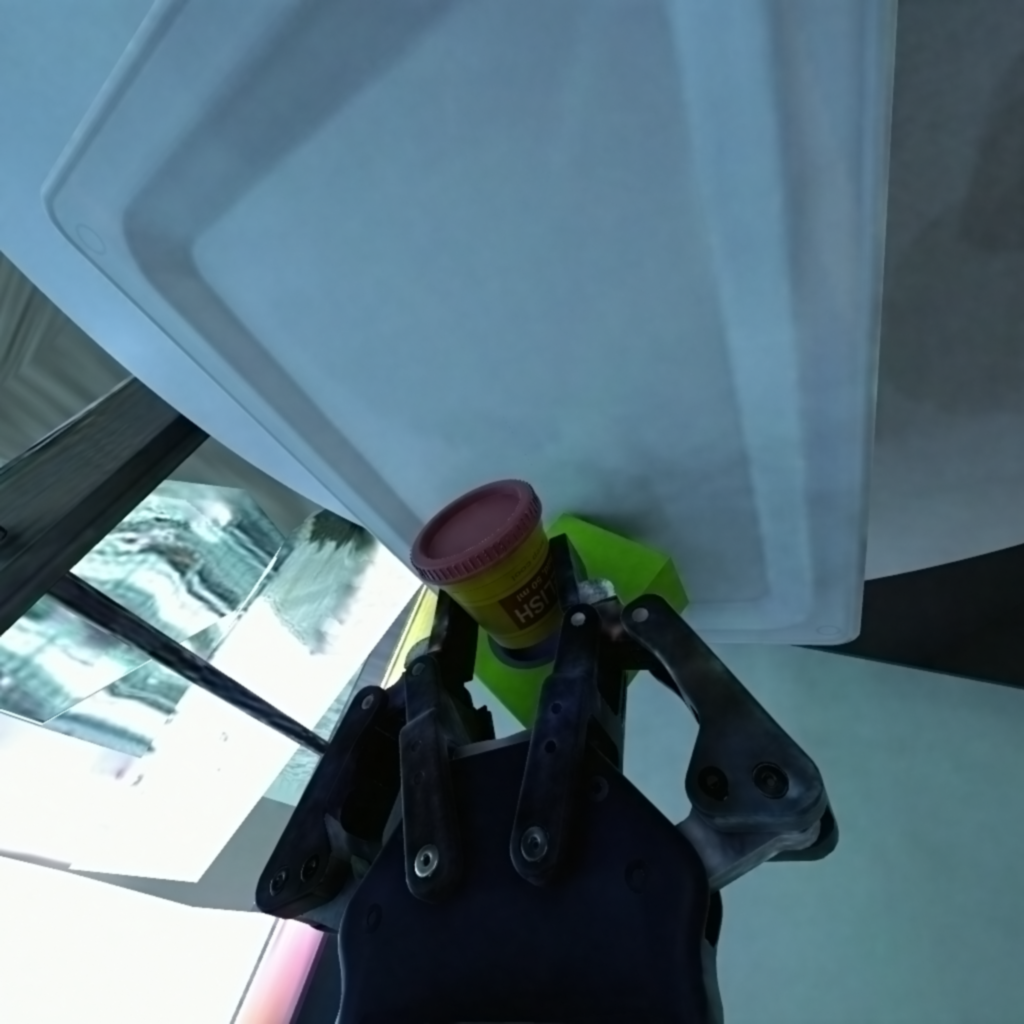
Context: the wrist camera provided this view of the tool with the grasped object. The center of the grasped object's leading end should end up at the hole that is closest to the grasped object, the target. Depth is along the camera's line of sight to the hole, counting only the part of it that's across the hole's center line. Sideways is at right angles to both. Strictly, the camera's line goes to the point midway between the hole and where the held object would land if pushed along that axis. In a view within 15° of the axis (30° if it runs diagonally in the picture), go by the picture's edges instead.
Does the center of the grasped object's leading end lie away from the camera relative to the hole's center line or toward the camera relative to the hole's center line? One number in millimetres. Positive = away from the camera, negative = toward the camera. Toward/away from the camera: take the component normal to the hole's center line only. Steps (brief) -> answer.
Leading end at (530, 613), hole at (534, 616)
Gap along the axis ≈ 16.8 mm
Pushed straight in, it lands at (547, 632)
Its miss has a component of 20.2 px toward the camera
Scale that way ≈ 1.77 px/mm
Offset = 20.2 / 1.77 = 11.4 mm
=> -11.4
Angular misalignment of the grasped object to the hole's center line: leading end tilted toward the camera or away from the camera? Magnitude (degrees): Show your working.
If it were straight, the grasped object would be seen about 41° from end-on
It's seen about 52° from end-on
Its rear end leans 52 - 41 = 11° away from the camera, so its leading end points toward the camera
=> toward, 11°
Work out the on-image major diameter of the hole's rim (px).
94 px
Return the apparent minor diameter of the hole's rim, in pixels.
72 px
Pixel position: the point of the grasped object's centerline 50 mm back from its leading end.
(470, 520)
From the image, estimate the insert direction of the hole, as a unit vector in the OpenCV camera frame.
[0.46, 0.65, 0.60]
